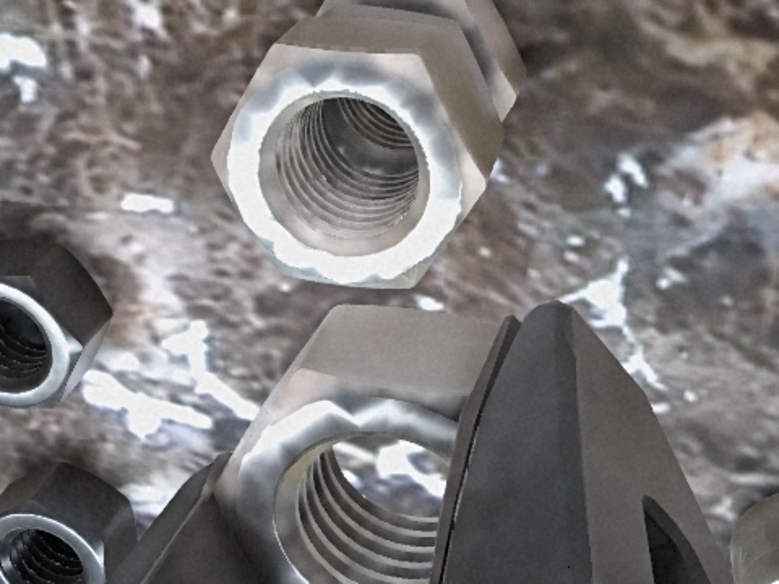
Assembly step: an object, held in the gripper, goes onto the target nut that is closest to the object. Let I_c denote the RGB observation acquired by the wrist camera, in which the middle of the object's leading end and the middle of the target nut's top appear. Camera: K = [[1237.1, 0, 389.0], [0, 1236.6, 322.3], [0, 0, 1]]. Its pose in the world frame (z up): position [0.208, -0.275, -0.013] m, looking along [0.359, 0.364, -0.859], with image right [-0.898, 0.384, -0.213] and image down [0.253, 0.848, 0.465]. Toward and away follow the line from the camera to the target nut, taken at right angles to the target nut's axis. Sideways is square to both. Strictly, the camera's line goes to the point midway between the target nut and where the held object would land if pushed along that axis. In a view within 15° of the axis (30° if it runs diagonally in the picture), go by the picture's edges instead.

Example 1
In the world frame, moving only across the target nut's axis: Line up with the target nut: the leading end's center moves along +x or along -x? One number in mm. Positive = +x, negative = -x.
6.5

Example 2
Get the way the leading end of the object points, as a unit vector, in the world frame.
[-0.01, 0.00, -1.00]

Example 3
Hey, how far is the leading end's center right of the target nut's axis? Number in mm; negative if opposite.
16.1

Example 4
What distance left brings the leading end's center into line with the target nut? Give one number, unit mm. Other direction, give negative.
16.1

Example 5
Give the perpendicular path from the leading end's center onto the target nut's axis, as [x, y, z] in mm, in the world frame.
[6.5, -16.1, 0.0]

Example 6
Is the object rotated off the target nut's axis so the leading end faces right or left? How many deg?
Right, 0.5°

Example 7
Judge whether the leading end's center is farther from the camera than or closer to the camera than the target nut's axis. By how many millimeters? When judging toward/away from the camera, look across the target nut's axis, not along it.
Farther, 6.3 mm

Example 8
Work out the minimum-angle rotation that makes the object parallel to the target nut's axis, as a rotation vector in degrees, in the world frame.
[0, 0, 0]

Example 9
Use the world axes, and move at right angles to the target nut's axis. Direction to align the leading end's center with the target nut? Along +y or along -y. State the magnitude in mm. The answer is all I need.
-y, 16.1 mm

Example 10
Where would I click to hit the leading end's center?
(419, 437)

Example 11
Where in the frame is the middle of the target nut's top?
(341, 175)

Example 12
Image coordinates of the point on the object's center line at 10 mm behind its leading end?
(392, 511)

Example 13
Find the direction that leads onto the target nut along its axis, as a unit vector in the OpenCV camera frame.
[0.21, -0.47, 0.86]

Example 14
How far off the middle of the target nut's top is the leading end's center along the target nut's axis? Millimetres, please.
24.0 mm

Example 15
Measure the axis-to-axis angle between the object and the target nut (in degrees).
0.5°
